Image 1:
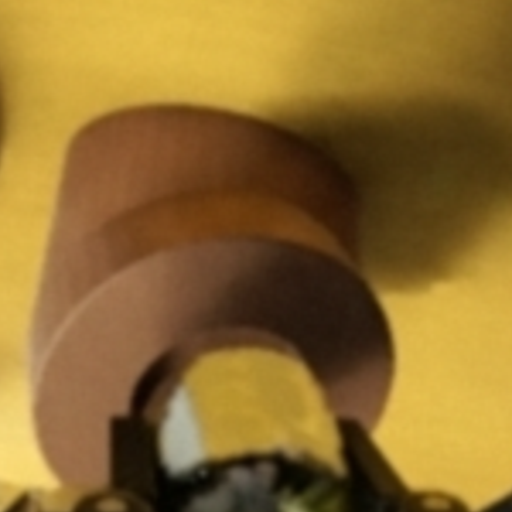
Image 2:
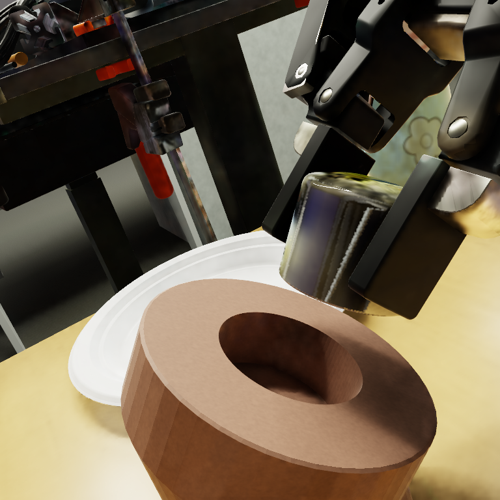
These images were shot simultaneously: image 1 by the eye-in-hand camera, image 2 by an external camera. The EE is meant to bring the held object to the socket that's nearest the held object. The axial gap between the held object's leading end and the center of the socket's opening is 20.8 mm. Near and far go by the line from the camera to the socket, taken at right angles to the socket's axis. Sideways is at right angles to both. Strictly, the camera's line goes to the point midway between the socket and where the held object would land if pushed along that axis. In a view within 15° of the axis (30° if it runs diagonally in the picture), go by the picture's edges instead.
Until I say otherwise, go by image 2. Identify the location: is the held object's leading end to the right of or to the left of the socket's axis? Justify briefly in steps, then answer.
Leading end at (343, 288), socket at (291, 353)
Gap along the axis ≈ 20.8 mm
Pushed straight in, it lands at (318, 347)
Its miss has a component of 22.9 px to the right
Scale that way ≈ 3.41 px/mm
Offset = 22.9 / 3.41 = 6.7 mm
=> Right
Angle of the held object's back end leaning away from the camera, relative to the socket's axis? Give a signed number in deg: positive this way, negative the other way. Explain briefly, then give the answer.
If it were straight, the held object would be seen about 69° from end-on
It's seen about 74° from end-on
Its back end leans 74 - 69 = 5° further from the camera, so its leading end points nearer to the camera
=> 5
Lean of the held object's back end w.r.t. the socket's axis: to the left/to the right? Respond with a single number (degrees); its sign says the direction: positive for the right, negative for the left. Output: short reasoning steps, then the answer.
Leading end at (343, 288)
30 mm back along its center line: (372, 188)
If it were straight, that would be at (382, 193)
The difference has a component of 11.5 px to the left
At about 3.69 px/mm, that's 11.5 / 3.69 = 3.1 mm
Its back end leans asin(3.1 / 30) = 6° that way, so its leading end points to the right
=> -6
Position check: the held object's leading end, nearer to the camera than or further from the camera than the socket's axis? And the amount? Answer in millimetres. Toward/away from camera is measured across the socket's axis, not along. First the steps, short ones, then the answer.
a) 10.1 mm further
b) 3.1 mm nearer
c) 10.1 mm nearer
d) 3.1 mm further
Image 2: leading end at (343, 288), socket at (291, 353)
Image 1: leading end at (236, 424), socket at (220, 405)
Let g be the gap along the axis, d the offset away from image 2's camera, and s the offset to the right in image 2
s ≈ 6.7 mm
In image 2 it looks 23.1 mm out along the axis: 0.87 g + 0.49 d - 0.01 s = 23.1
In image 1 it looks 4.8 mm out along the axis: 0.66 g - 0.68 d - 0.32 s = 4.8
Solving: g = 20.9 mm, d = 10.1 mm
=> a
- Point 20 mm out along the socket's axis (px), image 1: (241, 463)
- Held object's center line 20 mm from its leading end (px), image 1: (246, 493)
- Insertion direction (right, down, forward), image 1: [-0.11, -0.60, 0.79]
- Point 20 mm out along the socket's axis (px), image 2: (314, 294)
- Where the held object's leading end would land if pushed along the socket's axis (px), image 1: (214, 365)
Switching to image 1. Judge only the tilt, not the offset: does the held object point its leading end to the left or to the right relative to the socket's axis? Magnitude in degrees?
Right, 8 deg
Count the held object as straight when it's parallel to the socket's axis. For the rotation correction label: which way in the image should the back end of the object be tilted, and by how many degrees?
Right, 8°
